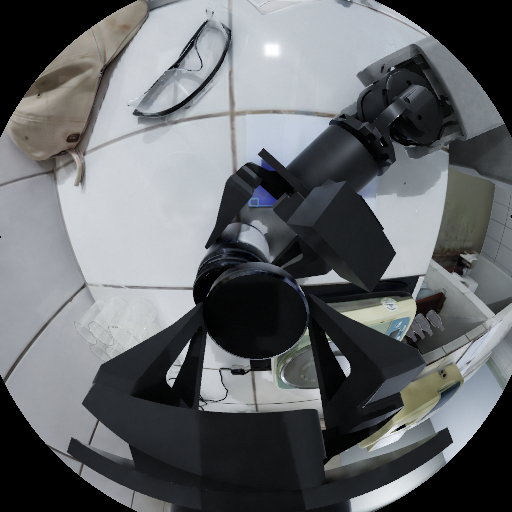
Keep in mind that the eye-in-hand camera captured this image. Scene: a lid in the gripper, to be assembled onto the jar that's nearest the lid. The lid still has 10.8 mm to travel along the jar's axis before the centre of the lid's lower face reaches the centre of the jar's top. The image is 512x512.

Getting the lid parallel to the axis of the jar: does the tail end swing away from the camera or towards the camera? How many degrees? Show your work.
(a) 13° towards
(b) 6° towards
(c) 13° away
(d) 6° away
If it were straight, the lid would be seen about 42° from end-on
It's seen about 29° from end-on
Its tail end leans 42 - 29 = 13° towards the camera, so its leading end points away from the camera
So: c
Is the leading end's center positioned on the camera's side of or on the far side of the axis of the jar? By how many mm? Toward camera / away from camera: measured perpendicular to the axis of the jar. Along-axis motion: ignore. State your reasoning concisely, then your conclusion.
Leading end at x=256, y=308, jar at x=231, y=301
Gap along the axis ≈ 10.8 mm
Pushed straight on, it lands at x=256, y=298
Its miss has a component of 5.0 px towards the camera
Scale that way ≈ 1.07 px/mm
Offset = 5.0 / 1.07 = 4.7 mm
So: 4.7 mm to the camera's side
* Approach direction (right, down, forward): [0.00, -0.44, 0.90]
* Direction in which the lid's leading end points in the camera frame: [0.00, -0.24, 0.97]
